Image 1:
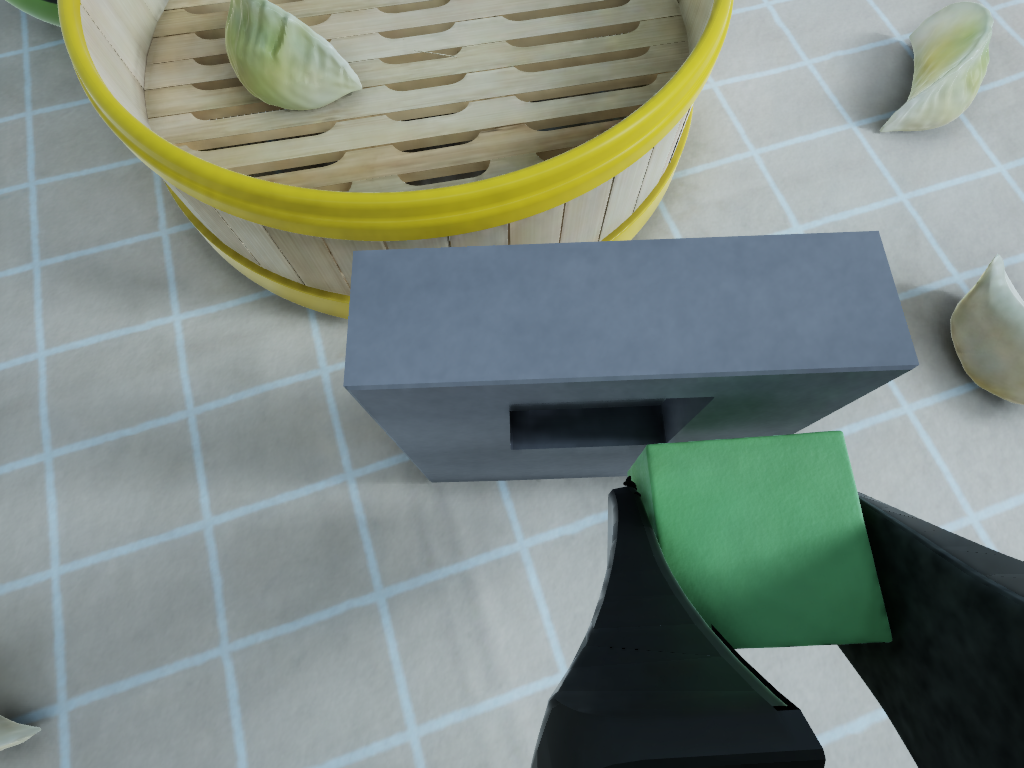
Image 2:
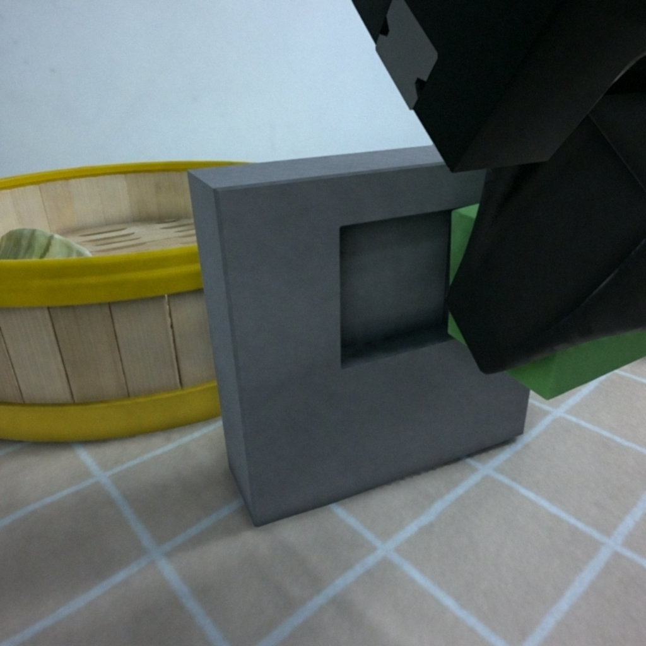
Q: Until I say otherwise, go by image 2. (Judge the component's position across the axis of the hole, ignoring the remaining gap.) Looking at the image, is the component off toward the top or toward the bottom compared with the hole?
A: It's off toward the top of the image.
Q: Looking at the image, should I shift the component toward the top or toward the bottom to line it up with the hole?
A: Shift it toward the bottom of the image.
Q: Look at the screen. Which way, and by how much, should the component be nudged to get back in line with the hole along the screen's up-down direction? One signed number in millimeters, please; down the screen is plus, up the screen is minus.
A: +17 mm
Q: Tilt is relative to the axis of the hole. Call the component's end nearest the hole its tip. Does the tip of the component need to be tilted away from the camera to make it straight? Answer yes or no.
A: yes
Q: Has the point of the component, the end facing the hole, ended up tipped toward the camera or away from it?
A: Toward the camera
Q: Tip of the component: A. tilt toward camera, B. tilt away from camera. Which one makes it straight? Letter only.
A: B
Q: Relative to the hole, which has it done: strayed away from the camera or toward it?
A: away
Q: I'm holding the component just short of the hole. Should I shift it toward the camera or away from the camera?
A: I should shift it toward the camera.
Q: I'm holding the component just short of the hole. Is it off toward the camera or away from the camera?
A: It's off away from the camera.
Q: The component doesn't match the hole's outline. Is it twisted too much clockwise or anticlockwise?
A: anticlockwise
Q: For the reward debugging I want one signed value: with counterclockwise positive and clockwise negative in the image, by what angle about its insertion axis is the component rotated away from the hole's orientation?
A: 5°
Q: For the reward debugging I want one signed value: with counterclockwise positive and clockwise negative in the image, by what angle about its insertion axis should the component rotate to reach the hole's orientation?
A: -5°
